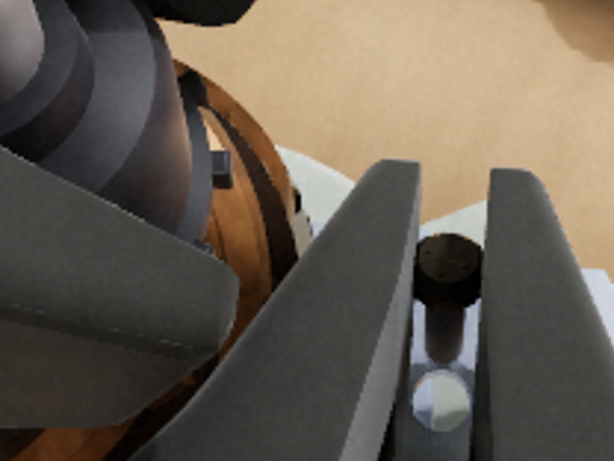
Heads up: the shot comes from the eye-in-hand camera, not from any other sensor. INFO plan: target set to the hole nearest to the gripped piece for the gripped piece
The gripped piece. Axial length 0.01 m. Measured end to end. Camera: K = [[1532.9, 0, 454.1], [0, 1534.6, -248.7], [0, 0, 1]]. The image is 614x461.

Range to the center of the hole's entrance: 11.7 cm
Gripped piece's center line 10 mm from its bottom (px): (448, 256)
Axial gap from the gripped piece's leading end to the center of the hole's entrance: 5 mm
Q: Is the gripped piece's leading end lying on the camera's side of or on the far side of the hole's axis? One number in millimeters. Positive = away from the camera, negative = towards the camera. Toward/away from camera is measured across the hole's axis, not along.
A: 2
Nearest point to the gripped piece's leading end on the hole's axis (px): (442, 377)
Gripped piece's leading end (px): (443, 350)
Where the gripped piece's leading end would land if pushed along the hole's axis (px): (441, 372)
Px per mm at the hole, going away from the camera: 14.7
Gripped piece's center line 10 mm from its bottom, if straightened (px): (447, 295)
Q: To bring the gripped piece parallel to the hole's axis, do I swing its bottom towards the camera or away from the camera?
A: Away
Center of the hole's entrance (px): (441, 399)
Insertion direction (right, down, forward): [-0.03, 0.65, 0.76]
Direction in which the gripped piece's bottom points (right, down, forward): [-0.04, 0.83, 0.56]
